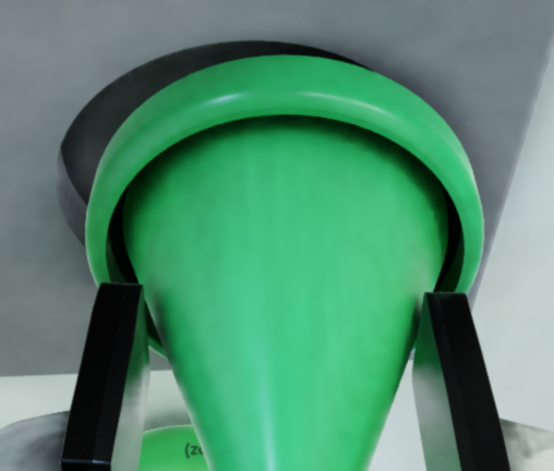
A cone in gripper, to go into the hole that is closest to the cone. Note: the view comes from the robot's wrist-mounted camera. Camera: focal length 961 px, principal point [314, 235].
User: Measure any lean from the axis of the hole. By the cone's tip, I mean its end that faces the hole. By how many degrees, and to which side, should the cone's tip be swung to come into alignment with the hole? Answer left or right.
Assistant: 3 degrees, left
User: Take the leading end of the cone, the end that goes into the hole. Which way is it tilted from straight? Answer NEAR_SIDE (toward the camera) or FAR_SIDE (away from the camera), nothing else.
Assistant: FAR_SIDE
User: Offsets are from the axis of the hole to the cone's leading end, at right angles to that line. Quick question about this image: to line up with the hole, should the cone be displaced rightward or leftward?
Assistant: It should be displaced leftward.
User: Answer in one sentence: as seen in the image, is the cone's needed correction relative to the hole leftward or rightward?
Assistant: Its needed correction is leftward.
